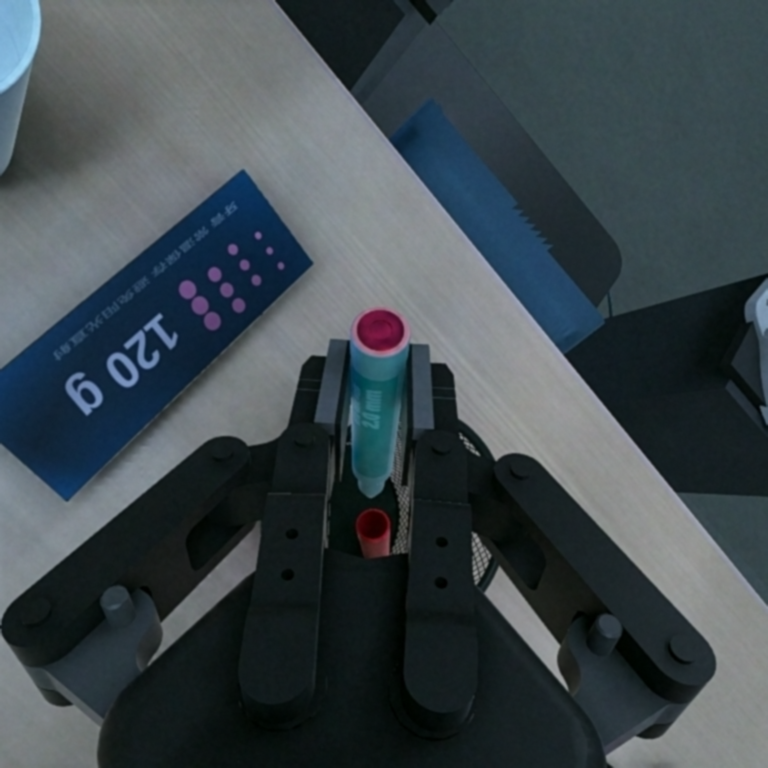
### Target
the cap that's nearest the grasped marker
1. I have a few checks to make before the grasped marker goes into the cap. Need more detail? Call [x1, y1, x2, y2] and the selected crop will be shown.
[310, 440, 430, 560]
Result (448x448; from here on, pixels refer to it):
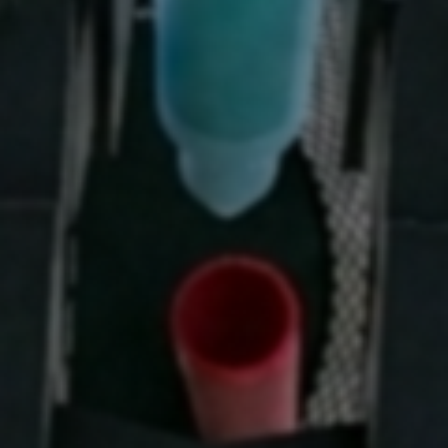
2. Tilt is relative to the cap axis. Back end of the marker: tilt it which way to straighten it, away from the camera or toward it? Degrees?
Away from the camera, 5°
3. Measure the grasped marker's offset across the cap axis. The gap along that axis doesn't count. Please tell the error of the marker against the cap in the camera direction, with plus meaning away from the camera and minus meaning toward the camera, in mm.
+2.4 mm
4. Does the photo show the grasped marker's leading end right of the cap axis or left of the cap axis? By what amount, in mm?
0.6 mm right
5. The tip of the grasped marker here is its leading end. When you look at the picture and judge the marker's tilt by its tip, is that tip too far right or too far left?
The tip is too far left.
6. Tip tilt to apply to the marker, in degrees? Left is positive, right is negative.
-3°
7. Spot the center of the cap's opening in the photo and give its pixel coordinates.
[234, 316]
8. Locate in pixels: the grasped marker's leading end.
[226, 204]
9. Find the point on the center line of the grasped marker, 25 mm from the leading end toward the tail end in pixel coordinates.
[230, 131]
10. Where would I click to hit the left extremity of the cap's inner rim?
[181, 323]
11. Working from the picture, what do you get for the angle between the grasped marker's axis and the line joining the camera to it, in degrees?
19
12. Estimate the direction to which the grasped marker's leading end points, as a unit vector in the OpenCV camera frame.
[-0.04, 0.48, 0.88]
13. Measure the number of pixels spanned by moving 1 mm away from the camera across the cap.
7.3
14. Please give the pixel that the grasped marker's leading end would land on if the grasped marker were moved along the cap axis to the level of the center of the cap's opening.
[237, 298]
